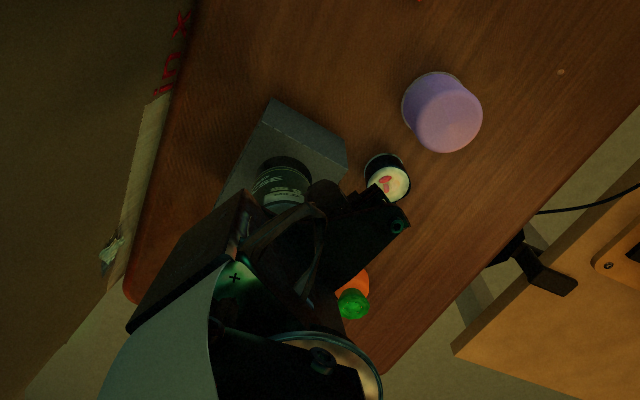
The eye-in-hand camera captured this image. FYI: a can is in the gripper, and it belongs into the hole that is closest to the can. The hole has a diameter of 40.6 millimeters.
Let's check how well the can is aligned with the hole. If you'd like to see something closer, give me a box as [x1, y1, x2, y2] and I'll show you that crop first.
[230, 140, 360, 270]
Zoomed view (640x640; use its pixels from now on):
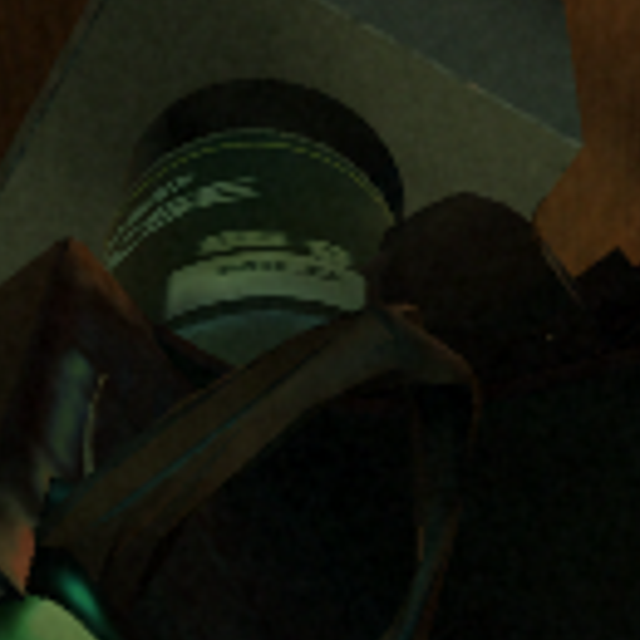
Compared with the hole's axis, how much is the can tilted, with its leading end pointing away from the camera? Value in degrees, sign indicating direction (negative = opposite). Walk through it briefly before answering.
Leading end at (254, 275)
20 mm back along its center line: (257, 324)
If it were straight, that would be at (239, 358)
The difference has a component of 34.1 px nearer to the camera
At about 6.84 px/mm, that's 34.1 / 6.84 = 5.0 mm
Its rear end leans asin(5.0 / 20) = 14° that way, so its leading end points further from the camera
So: 14
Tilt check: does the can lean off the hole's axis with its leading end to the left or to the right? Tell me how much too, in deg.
left, 4°
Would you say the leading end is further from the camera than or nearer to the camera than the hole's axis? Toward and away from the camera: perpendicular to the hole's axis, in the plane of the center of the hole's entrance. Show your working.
Leading end at (254, 275), hole at (264, 207)
Gap along the axis ≈ 22.6 mm
Pushed straight in, it lands at (269, 195)
Its miss has a component of 13.0 px nearer to the camera
Scale that way ≈ 6.11 px/mm
Offset = 13.0 / 6.11 = 2.1 mm
So: nearer
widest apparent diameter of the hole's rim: 284 px
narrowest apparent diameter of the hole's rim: 246 px
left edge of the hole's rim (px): (123, 180)
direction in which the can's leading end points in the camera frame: [-0.12, -0.31, 0.94]
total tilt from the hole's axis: 15°
